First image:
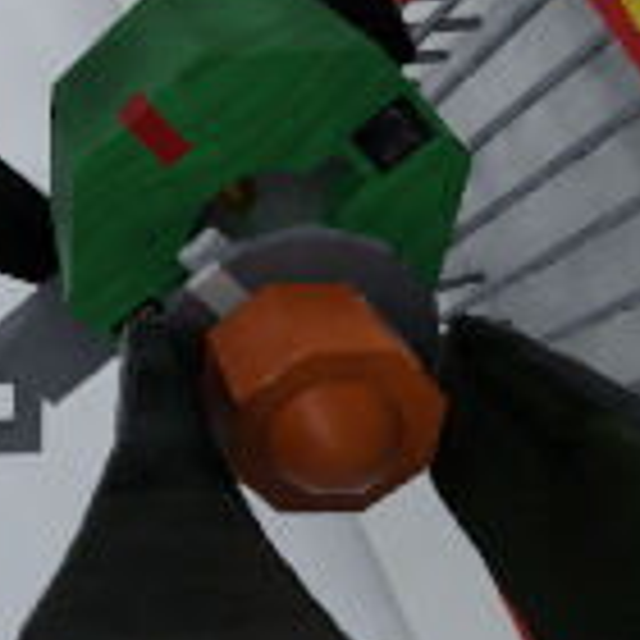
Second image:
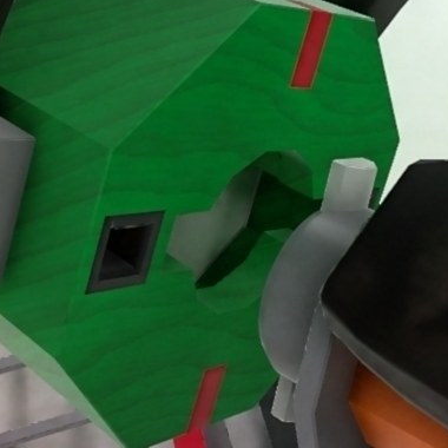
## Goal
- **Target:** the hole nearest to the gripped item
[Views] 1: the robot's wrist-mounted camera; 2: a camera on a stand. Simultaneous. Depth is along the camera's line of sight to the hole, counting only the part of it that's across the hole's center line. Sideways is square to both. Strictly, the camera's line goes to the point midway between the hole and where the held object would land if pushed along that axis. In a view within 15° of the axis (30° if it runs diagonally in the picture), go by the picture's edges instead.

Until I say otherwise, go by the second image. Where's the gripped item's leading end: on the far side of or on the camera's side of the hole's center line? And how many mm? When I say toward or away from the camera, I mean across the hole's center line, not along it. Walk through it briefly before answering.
The second image: leading end at [309, 283], hole at [255, 232]
The first image: leading end at [264, 304], hole at [263, 237]
Let g be the gap along the axis, d the offset away from the second image's camera, and s the offset downward in the second image
s ≈ 2.4 mm
In the second image it looks 9.3 mm out along the axis: 0.85 g + 0.53 d - 0.01 s = 9.3
In the first image it looks -5.3 mm across the axis (right is positive): 0.98 d - 0.2 s = -5.3
Solving: g = 14.0 mm, d = -4.9 mm
So: 4.9 mm to the camera's side
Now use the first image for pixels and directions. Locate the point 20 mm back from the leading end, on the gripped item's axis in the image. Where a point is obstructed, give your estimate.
[305, 379]
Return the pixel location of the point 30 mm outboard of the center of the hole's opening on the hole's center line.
[330, 344]
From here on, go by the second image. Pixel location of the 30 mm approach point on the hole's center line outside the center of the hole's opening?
[433, 332]
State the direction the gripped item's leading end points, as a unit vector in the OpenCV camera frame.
[-0.75, -0.27, 0.60]
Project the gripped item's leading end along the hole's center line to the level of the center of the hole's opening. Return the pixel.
[231, 237]
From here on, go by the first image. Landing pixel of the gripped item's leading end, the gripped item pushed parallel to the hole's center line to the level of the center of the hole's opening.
[239, 258]
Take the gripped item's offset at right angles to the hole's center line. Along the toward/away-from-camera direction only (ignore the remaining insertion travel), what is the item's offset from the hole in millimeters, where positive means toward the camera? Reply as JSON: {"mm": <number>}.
{"mm": -1.5}
